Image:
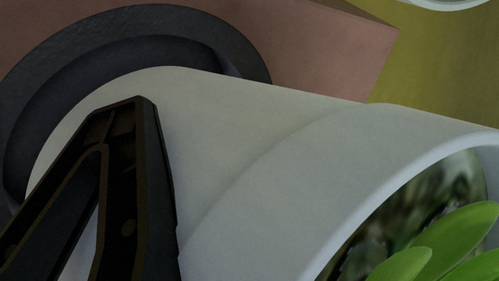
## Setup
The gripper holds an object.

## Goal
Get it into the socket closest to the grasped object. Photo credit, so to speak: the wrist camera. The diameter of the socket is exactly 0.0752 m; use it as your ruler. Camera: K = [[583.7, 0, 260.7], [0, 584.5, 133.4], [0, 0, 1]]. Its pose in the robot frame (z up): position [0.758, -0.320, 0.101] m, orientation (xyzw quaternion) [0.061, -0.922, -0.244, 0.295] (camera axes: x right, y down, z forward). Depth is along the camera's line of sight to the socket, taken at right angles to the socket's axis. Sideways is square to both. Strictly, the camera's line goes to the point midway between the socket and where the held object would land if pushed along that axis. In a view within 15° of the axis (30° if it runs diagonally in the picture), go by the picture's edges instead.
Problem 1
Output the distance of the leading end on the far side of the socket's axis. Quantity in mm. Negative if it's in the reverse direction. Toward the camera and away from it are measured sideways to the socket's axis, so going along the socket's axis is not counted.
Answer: 1.4
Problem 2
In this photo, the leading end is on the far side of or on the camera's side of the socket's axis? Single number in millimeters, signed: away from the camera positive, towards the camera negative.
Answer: 1.4
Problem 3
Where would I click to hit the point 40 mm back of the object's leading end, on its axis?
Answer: x=240, y=256
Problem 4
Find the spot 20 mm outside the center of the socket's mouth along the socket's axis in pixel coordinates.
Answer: x=169, y=195
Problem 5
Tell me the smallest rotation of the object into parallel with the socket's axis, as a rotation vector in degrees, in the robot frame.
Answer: [-10, 7, 0]
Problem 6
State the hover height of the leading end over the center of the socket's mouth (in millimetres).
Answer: 11.5 mm
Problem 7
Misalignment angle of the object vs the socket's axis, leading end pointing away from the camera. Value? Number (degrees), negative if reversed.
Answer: 3
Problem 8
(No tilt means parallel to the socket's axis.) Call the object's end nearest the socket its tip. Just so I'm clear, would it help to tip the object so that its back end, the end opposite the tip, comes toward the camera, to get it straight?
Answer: No
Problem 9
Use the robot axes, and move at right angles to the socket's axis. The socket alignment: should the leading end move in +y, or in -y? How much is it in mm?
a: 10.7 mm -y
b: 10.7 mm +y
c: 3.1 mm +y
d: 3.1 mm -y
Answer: d
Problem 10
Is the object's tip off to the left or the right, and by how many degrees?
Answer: The left, 12°
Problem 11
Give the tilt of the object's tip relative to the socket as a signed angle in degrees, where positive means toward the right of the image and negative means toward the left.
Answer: -12°
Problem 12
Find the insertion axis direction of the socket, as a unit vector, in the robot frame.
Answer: [0.00, 0.00, -1.00]
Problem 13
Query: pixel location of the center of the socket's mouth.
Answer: x=141, y=157
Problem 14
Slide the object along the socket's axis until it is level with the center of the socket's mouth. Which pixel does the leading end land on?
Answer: x=134, y=166
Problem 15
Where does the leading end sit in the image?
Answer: x=149, y=188
